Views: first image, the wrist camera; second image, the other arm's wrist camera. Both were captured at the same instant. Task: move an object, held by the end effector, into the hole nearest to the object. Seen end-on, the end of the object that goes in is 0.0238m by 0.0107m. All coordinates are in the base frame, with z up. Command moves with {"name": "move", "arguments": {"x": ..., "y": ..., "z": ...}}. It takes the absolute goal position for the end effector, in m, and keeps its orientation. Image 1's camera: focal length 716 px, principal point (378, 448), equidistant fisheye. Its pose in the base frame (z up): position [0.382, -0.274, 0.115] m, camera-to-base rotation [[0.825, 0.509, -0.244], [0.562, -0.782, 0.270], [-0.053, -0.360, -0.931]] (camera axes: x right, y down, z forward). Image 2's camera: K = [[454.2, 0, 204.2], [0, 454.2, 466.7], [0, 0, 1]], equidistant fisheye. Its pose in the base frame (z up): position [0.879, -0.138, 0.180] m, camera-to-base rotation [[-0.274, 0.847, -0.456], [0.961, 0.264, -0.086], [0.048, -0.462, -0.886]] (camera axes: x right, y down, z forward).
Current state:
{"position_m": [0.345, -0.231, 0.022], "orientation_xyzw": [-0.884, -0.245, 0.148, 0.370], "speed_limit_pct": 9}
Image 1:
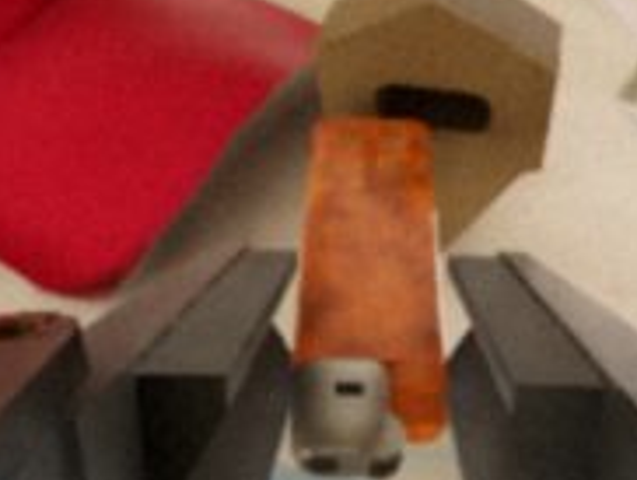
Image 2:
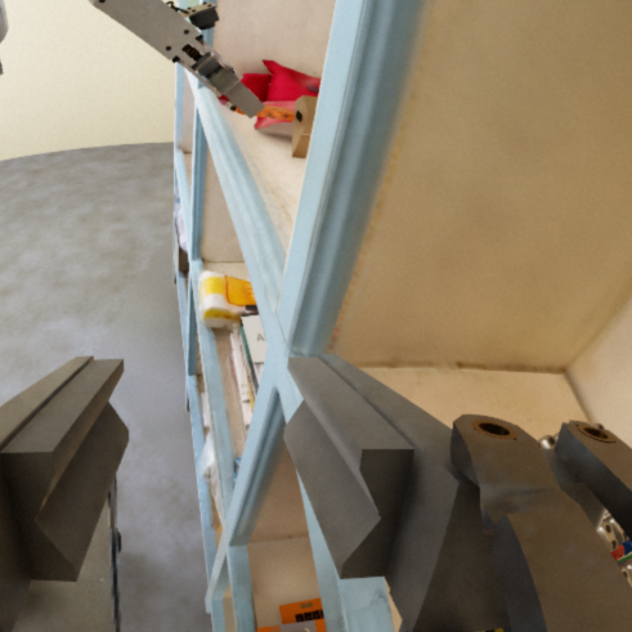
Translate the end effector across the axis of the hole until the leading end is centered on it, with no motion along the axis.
{"name": "move", "arguments": {"x": 0.356, "y": -0.227, "z": 0.025}}

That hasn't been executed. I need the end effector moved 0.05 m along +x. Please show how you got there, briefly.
Now at [0.345, -0.231, 0.022]
Move by [0.050, 0.000, 0.000]
x: 0.345 + 0.050 = 0.395
y: -0.231 + 0.000 = -0.231
z: 0.022 + 0.000 = 0.022
Answer: {"name": "move", "arguments": {"x": 0.395, "y": -0.231, "z": 0.022}}
